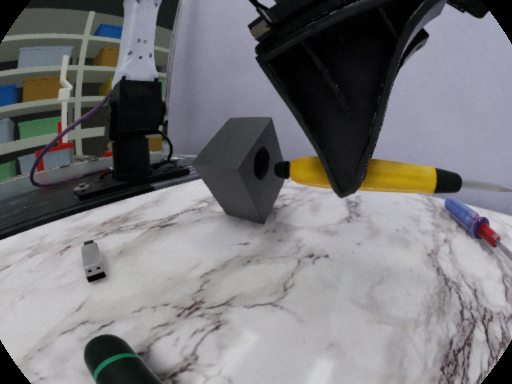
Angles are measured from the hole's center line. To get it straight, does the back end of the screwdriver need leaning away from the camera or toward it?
Away from the camera

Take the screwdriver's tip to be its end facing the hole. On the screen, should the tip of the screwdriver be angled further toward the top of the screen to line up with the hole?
Yes

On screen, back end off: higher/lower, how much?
Higher, 5°

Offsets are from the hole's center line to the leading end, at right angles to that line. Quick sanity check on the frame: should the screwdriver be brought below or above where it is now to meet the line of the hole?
Above
